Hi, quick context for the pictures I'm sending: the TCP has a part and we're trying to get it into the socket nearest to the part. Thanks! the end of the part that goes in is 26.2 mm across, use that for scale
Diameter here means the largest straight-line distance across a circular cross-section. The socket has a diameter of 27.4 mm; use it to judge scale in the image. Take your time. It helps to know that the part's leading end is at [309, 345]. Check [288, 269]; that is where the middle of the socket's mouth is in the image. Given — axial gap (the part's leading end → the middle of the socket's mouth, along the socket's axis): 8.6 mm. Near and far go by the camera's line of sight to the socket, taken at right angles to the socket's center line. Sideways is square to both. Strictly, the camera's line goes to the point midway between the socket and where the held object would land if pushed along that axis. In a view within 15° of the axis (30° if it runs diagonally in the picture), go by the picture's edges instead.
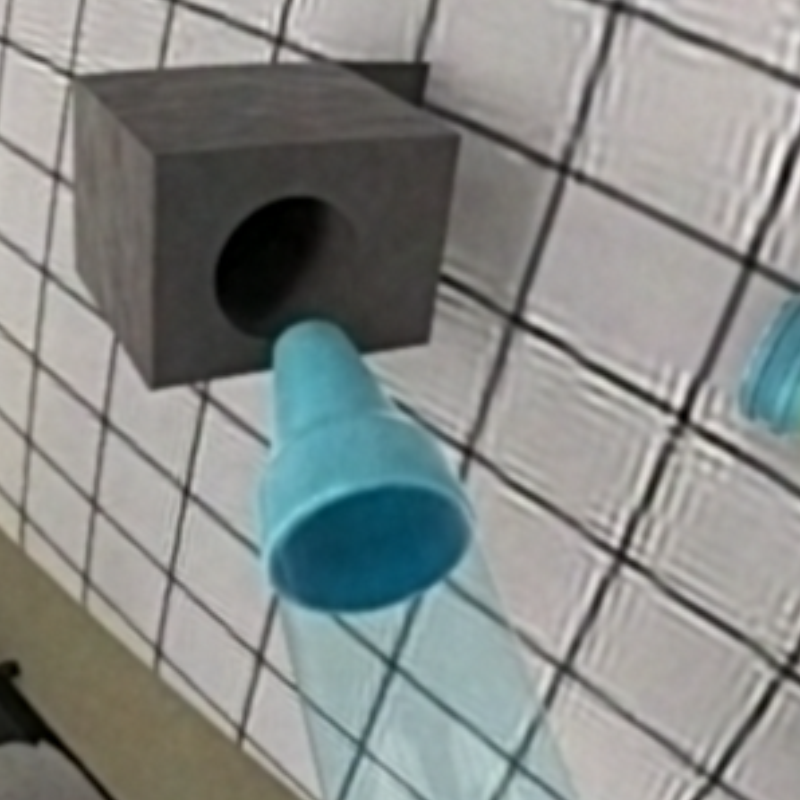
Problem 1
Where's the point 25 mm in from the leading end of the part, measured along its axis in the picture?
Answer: [341, 449]

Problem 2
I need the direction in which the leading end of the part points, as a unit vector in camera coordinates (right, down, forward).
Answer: [-0.23, -0.72, 0.66]

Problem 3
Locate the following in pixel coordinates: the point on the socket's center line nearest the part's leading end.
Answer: [309, 290]

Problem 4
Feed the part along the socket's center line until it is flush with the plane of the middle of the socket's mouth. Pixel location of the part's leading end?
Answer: [288, 323]

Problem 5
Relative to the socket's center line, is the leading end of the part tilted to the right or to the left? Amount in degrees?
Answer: 16.9° right

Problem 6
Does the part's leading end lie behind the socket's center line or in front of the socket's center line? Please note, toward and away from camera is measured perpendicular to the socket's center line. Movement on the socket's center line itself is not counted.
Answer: Behind

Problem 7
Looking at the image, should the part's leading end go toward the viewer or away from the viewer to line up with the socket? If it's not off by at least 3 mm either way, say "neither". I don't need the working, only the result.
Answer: Toward

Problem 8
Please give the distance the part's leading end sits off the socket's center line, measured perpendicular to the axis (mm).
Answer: 10.7

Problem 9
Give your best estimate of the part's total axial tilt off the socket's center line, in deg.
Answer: 16.9
